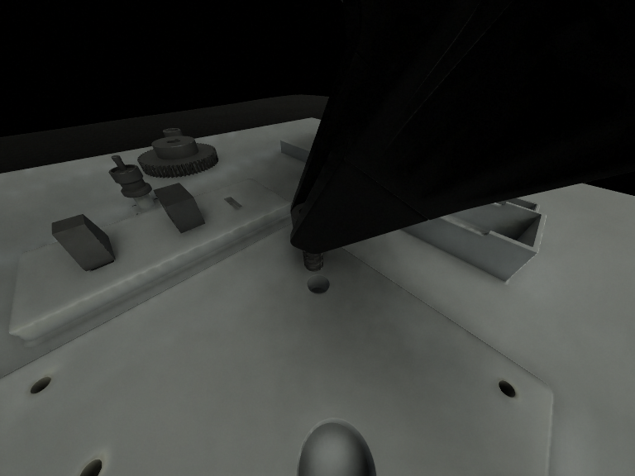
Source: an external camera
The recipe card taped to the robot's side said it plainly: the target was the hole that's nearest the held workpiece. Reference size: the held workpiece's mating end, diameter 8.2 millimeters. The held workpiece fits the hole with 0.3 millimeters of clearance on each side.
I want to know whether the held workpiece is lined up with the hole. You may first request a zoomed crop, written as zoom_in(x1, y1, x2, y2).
zoom_in(270, 220, 370, 320)
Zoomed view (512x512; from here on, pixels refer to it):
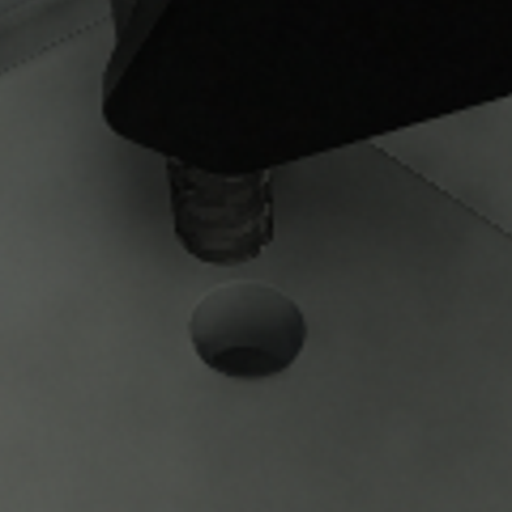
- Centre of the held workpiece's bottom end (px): (224, 229)
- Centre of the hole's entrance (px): (247, 326)
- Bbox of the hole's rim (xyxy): [190, 281, 303, 375]
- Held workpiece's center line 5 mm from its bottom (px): (221, 189)
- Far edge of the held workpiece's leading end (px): (225, 193)
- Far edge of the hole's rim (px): (247, 280)
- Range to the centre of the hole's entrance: 8.2 cm
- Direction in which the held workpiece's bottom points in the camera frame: [0.04, 0.75, 0.66]

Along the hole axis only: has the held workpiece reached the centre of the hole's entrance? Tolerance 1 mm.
Yes
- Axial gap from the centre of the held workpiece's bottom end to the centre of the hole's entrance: 0.5 mm
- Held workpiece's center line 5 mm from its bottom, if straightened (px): (224, 189)
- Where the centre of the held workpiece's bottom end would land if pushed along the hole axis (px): (224, 233)

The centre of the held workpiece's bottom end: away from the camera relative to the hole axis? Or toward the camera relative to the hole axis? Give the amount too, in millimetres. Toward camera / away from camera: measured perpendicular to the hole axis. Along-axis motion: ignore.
Away, 9.5 mm

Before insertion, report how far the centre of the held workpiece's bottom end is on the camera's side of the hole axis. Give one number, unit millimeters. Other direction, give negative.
-9.5
